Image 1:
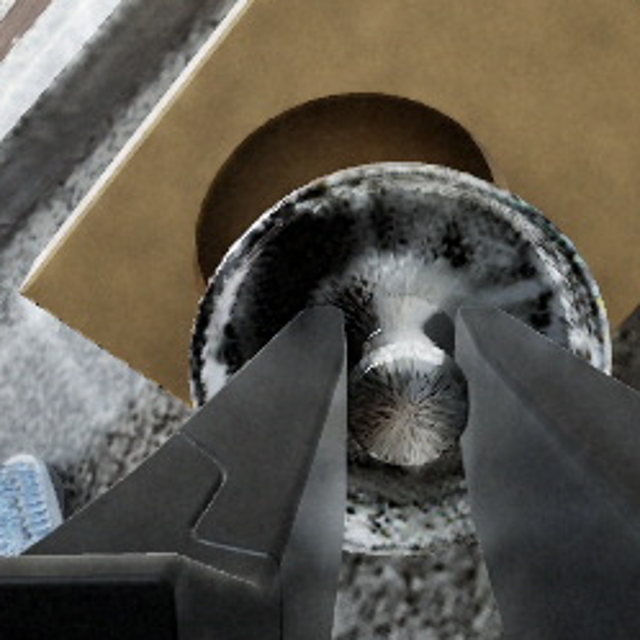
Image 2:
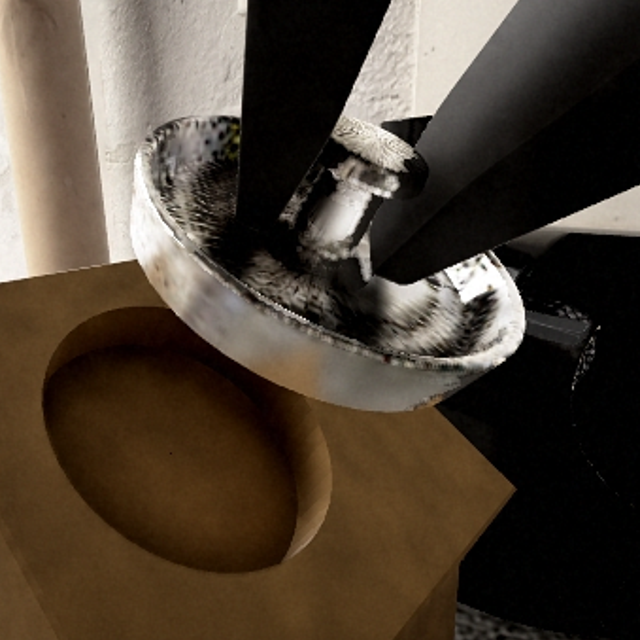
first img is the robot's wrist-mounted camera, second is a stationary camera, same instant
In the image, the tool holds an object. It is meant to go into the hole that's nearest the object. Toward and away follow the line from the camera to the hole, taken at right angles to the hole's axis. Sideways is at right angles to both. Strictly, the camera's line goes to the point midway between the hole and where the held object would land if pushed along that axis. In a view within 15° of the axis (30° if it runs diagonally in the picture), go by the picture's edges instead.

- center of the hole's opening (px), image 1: x=358, y=254
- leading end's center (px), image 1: x=395, y=341
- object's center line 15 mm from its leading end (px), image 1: x=406, y=404
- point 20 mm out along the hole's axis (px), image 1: x=379, y=307
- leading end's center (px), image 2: x=302, y=270
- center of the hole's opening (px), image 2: x=196, y=416
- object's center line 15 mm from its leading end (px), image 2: x=367, y=156
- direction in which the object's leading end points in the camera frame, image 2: [-0.31, 0.71, 0.63]
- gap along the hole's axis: 30 mm
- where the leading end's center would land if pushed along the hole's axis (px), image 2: x=198, y=418
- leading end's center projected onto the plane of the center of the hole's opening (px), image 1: x=360, y=255
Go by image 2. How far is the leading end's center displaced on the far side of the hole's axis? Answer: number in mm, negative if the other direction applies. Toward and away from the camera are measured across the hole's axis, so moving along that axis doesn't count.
0
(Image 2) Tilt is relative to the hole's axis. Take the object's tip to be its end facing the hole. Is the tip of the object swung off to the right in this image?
Yes.
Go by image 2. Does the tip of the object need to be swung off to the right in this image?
No.
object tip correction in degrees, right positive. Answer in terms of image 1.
-5
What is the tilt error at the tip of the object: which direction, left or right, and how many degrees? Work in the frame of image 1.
Right, 5°
